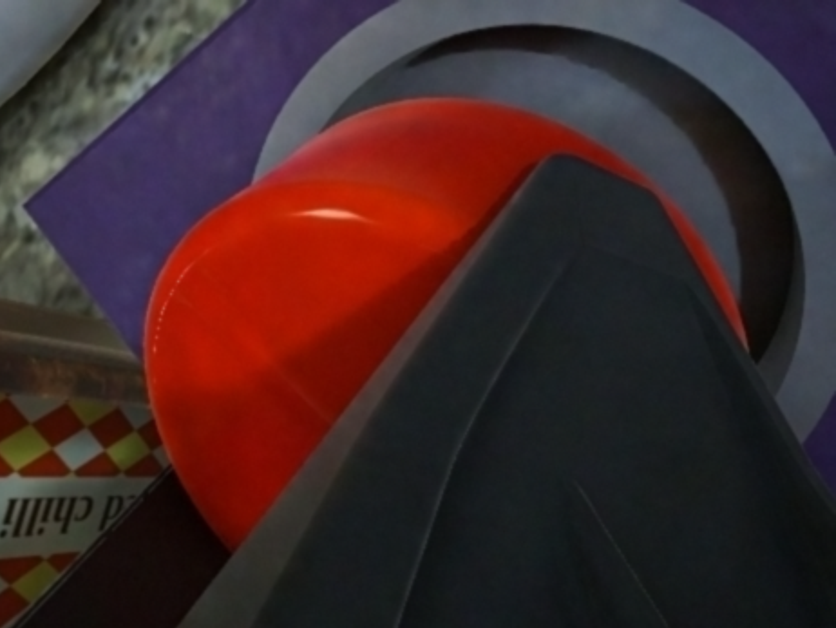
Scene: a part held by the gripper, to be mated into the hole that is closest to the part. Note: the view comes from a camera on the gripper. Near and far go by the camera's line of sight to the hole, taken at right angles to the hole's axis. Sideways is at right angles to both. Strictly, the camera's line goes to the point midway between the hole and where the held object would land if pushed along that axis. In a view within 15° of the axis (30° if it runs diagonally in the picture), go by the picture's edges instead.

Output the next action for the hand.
Swing the part's back end 5° right and 12° closer to the camera, pivoting on its leading end. Move the part 1 mm right and 6 mm closer to the camera. Then slide it straight in.

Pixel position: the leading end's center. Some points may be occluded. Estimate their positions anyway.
(470, 357)

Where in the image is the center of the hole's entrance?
(518, 298)

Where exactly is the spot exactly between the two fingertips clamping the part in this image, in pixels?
(372, 340)

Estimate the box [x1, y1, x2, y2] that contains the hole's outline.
[281, 26, 805, 518]

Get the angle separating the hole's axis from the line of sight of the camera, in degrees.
23°

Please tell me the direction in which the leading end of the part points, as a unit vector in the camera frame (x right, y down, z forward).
[0.47, -0.50, 0.73]

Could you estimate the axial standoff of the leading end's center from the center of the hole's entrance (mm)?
7 mm

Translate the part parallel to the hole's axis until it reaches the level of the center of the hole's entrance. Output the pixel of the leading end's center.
(483, 334)
